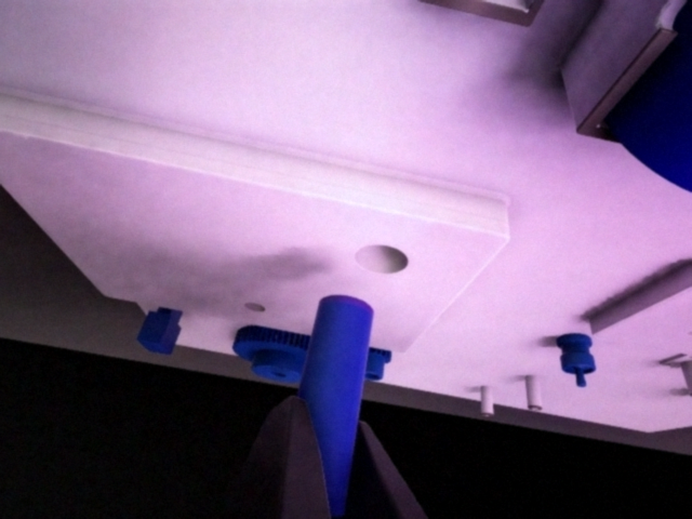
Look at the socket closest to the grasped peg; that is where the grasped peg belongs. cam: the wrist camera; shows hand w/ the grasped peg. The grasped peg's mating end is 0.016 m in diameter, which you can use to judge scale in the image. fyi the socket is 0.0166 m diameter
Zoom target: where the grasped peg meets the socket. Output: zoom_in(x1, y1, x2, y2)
zoom_in(190, 160, 490, 460)
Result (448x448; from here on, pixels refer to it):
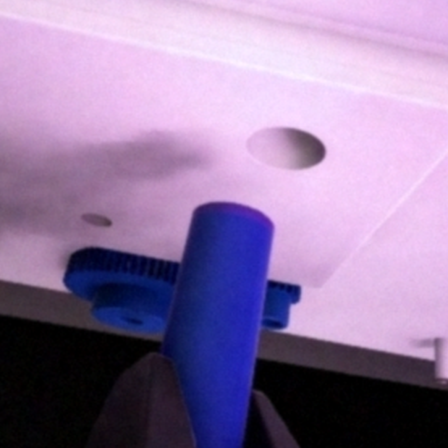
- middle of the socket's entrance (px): (285, 150)
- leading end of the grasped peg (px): (233, 219)
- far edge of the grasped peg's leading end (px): (232, 236)
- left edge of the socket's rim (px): (245, 145)
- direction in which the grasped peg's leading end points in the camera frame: [0.18, -0.84, 0.52]
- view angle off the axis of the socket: 58 degrees

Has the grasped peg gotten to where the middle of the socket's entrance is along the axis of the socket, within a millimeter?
no
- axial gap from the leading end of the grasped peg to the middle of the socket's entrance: 18.9 mm
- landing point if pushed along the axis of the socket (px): (246, 137)
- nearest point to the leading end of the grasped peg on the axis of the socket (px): (276, 232)

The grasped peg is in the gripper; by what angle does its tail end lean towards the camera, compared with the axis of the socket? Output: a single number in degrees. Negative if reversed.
0

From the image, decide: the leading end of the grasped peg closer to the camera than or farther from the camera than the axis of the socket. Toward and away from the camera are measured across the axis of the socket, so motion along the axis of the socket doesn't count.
closer

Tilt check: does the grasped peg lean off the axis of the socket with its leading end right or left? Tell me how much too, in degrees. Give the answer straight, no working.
right, 2 degrees

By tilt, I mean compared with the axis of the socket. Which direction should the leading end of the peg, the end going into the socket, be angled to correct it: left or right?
left
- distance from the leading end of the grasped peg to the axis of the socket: 8.9 mm
